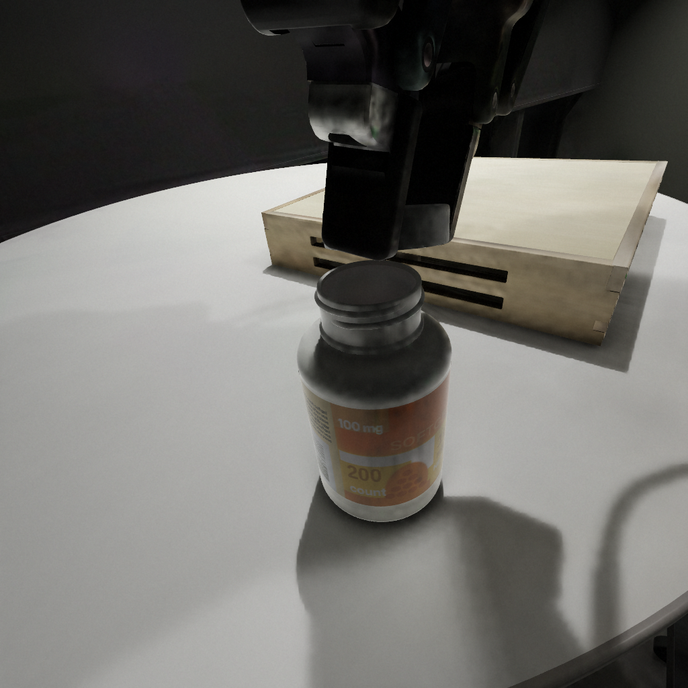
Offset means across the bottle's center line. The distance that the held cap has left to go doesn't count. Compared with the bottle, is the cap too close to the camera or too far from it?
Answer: Too far
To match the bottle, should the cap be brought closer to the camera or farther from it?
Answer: Closer
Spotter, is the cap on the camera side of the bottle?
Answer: No
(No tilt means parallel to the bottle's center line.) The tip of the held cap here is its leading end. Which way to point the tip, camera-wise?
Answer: Away from the camera.
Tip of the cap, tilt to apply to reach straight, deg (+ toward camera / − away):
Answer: -14.5°
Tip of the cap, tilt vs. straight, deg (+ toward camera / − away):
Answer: 14.5°
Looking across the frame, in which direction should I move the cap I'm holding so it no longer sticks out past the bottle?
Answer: To the left.
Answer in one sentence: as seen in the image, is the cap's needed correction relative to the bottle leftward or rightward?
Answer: Its needed correction is leftward.
